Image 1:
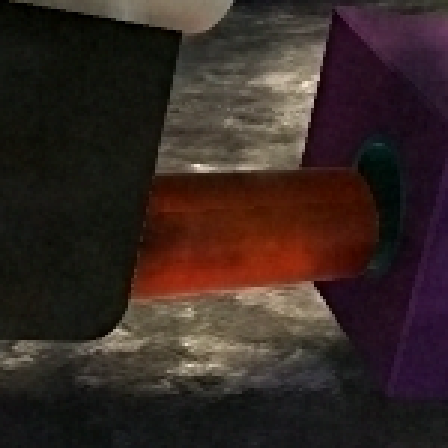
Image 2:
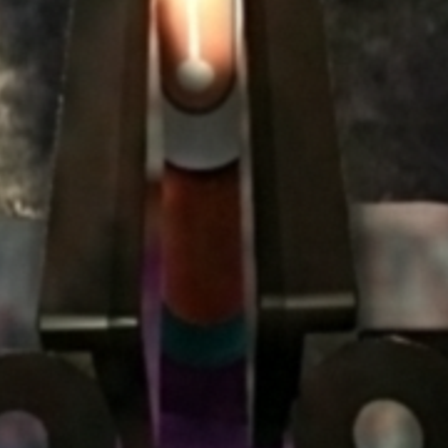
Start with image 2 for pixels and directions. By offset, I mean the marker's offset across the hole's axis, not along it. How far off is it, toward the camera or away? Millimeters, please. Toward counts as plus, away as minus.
-2 mm
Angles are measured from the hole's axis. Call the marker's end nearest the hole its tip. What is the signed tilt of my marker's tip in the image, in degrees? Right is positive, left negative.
10.9°
